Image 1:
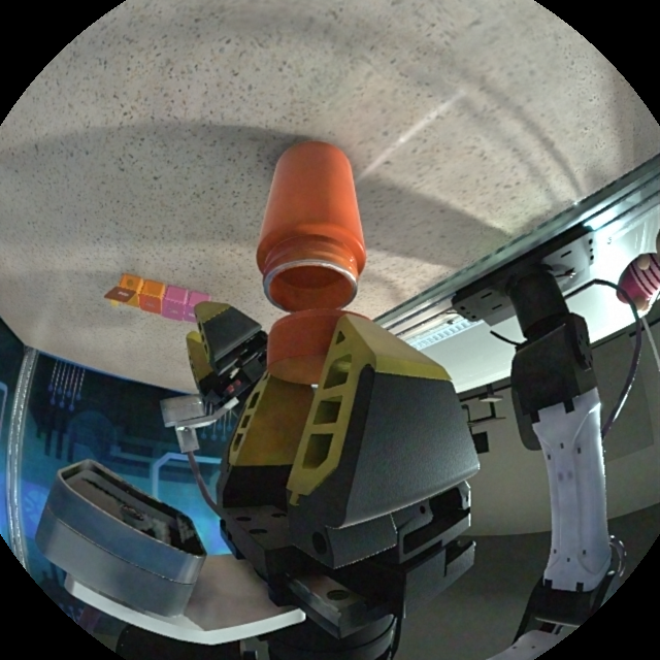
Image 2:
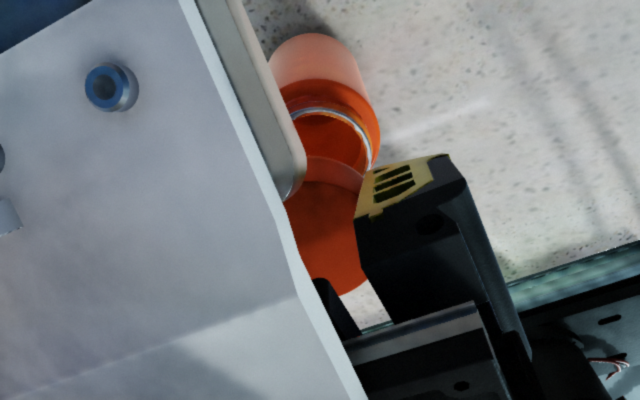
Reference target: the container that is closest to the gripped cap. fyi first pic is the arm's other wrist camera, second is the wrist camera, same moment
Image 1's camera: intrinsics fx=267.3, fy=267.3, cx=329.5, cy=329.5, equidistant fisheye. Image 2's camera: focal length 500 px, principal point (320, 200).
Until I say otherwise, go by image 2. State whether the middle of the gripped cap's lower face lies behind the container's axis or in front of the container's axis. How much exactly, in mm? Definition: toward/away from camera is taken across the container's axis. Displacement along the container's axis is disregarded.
Behind, 16 mm
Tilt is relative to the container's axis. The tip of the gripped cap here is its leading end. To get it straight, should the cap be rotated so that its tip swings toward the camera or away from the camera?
Away from the camera
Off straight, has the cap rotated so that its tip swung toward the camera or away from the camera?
Toward the camera
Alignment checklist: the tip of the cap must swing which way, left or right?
left
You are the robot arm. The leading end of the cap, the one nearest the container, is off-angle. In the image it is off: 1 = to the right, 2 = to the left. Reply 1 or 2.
1
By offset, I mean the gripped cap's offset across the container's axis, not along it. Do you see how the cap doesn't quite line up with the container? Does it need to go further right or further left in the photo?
It needs to go further right.
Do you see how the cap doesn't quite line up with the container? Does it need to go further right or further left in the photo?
It needs to go further right.
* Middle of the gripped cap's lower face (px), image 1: (324, 334)
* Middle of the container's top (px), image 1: (310, 293)
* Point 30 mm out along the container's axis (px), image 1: (310, 357)
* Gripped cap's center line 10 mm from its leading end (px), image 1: (324, 355)
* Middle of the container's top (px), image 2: (317, 161)
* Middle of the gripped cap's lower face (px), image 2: (310, 216)
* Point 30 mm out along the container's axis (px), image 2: (319, 201)
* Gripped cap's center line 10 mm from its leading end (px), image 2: (310, 231)
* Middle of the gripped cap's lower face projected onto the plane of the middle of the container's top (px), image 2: (310, 199)
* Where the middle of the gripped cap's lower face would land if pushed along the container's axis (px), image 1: (323, 310)
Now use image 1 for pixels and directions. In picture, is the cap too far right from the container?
Yes
